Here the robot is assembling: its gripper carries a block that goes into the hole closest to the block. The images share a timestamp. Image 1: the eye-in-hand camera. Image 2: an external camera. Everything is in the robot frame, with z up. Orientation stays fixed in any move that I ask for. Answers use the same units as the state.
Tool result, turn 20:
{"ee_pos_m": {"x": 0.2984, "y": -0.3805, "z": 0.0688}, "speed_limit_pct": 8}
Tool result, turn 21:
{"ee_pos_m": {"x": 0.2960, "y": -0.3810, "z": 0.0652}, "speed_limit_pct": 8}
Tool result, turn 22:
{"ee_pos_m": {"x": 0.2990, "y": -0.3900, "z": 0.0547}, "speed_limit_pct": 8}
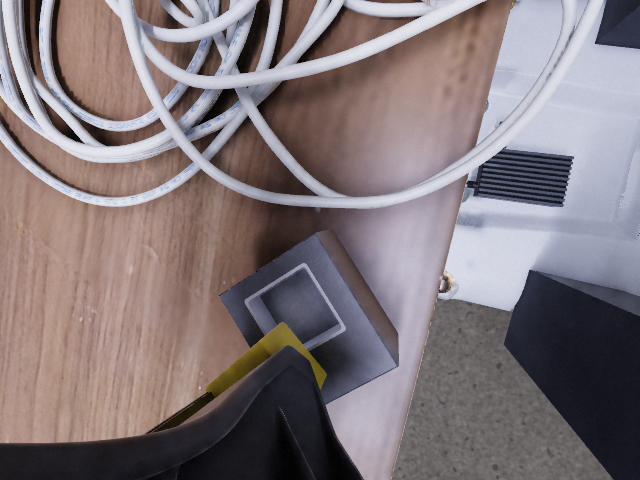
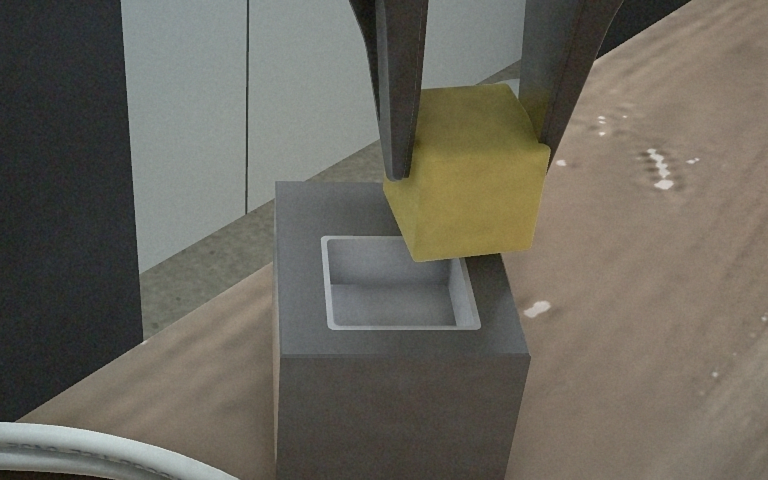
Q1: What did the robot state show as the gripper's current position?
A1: {"x": 0.2990, "y": -0.3900, "z": 0.0547}
